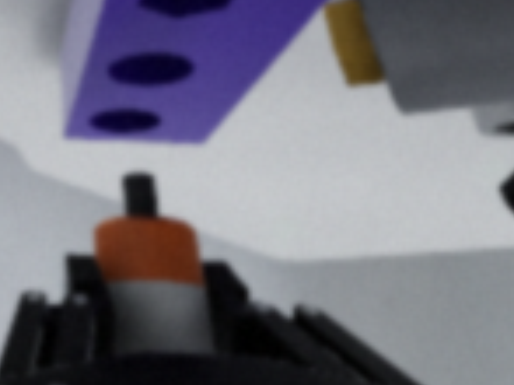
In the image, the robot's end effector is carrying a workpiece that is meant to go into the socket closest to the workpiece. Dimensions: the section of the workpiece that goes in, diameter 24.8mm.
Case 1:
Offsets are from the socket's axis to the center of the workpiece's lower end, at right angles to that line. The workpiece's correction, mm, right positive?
6.9 mm

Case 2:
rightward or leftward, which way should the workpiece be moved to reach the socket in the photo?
rightward

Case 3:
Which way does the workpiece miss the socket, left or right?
left
